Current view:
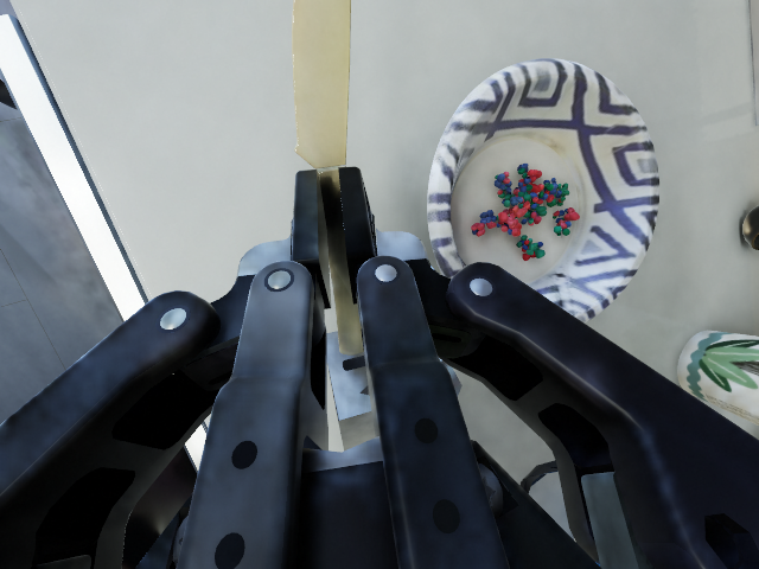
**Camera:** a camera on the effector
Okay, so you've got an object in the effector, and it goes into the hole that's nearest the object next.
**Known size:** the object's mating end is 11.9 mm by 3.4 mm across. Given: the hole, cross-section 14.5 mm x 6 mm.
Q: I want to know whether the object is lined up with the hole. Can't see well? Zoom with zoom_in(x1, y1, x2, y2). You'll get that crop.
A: zoom_in(290, 290, 410, 410)
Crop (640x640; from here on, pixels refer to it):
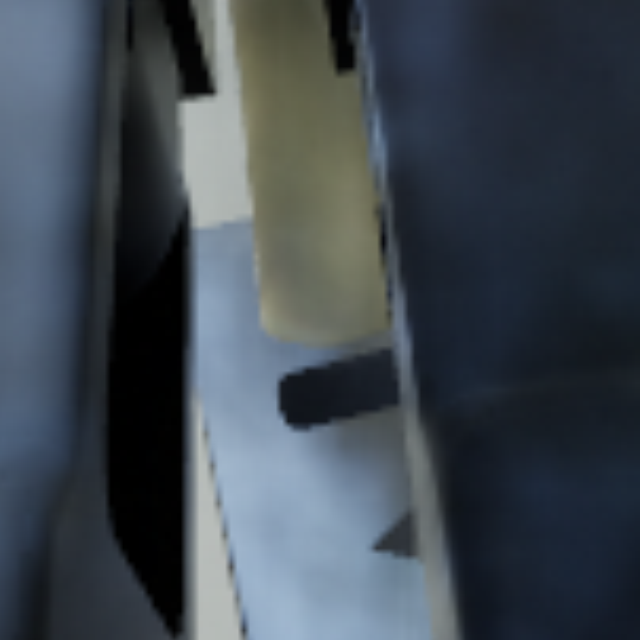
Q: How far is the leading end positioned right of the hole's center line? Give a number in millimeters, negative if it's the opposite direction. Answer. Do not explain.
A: -2.0
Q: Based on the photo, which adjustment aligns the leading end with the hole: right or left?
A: right
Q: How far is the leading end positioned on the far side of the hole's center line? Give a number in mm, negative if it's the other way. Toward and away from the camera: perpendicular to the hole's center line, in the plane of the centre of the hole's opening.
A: 2.7
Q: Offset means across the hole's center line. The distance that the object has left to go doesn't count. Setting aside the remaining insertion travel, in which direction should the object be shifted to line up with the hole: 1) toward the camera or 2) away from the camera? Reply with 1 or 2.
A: 1
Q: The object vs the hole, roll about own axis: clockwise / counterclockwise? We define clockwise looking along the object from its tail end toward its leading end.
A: clockwise
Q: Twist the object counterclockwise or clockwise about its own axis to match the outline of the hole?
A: counterclockwise
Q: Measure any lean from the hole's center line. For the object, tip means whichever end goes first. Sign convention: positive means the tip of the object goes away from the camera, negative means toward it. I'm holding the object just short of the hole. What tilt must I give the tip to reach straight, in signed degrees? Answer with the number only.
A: 9.3
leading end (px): [334, 339]
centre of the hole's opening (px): [360, 384]
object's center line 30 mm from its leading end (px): [308, 63]
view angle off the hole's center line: 32.9°
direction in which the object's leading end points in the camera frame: [0.02, 0.84, 0.55]
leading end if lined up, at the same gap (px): [359, 363]
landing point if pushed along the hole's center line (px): [335, 360]
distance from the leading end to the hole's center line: 3.4 mm
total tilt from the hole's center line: 9.4°
